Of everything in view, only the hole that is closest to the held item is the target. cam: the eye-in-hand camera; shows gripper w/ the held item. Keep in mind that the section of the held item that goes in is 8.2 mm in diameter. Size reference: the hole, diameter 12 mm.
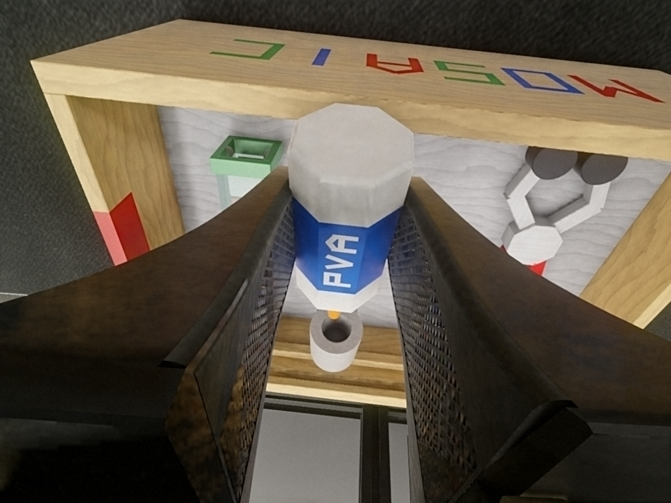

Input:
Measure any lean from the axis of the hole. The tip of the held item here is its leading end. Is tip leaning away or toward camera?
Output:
toward
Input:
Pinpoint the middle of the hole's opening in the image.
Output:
(336, 327)
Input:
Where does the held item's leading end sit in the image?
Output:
(333, 314)
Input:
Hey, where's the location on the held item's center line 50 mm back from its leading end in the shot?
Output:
(343, 228)
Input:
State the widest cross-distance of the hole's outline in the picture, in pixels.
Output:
30 px
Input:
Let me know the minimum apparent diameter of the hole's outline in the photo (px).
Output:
29 px
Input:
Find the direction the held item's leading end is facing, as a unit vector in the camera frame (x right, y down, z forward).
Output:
[-0.05, 0.58, 0.81]
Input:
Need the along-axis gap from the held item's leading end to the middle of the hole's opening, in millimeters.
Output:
11.7 mm
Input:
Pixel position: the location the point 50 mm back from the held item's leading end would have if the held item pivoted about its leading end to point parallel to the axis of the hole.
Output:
(343, 241)
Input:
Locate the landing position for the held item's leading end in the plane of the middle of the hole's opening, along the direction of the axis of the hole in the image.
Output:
(332, 324)
